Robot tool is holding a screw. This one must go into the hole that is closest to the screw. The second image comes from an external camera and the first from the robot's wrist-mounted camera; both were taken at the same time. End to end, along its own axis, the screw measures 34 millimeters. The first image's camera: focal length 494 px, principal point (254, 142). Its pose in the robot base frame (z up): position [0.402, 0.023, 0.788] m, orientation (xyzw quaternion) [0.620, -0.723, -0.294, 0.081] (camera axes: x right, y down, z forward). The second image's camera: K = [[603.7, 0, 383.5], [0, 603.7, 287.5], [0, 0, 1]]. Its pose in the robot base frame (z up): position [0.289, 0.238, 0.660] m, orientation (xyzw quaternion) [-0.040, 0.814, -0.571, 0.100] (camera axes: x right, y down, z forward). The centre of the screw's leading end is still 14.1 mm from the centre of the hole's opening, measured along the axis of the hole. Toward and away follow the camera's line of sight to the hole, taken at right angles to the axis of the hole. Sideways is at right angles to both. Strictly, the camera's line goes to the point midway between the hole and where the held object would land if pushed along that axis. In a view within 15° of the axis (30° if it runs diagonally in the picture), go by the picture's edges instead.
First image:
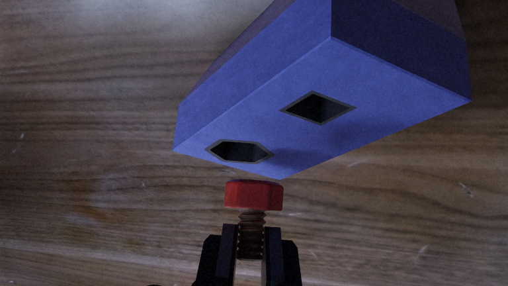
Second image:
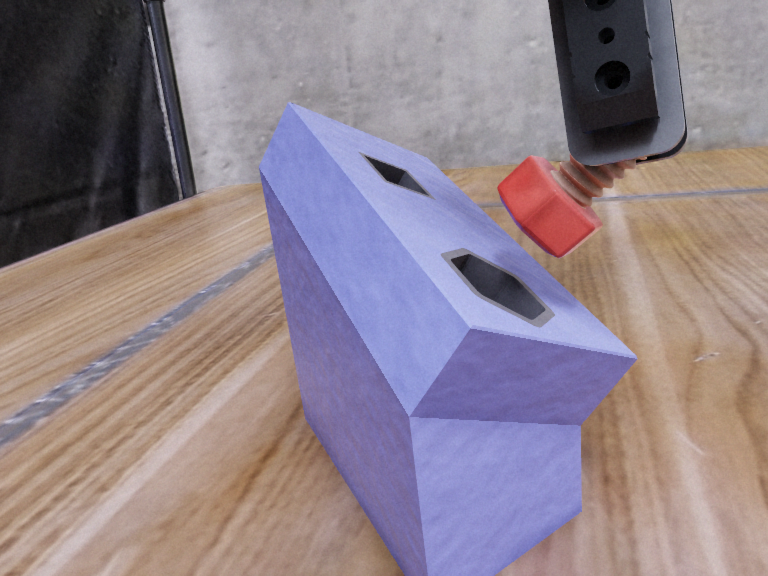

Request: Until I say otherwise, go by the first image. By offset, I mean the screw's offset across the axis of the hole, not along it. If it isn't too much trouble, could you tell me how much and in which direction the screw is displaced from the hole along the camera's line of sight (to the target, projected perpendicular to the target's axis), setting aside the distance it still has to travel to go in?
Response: 3.7 mm toward the camera
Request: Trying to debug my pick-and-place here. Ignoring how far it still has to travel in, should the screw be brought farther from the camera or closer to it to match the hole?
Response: Farther
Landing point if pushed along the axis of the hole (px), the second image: (497, 271)
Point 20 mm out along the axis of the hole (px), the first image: (235, 194)
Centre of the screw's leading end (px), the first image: (255, 181)
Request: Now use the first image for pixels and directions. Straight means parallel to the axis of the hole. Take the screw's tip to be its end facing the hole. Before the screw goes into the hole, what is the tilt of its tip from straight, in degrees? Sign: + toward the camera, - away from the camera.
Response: +14°
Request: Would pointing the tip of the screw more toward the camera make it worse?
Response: Yes
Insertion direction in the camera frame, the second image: [-0.47, 0.79, 0.39]
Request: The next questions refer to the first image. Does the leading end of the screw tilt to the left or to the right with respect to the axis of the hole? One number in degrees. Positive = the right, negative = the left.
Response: 0
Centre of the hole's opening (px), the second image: (498, 284)
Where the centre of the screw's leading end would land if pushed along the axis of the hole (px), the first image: (257, 150)
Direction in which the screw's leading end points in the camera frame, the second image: [-0.65, 0.62, 0.45]
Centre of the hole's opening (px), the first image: (239, 152)
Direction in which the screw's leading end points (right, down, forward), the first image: [0.08, -0.99, 0.14]
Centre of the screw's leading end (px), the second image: (529, 224)
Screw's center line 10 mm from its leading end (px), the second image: (561, 196)
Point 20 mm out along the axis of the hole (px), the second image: (547, 214)
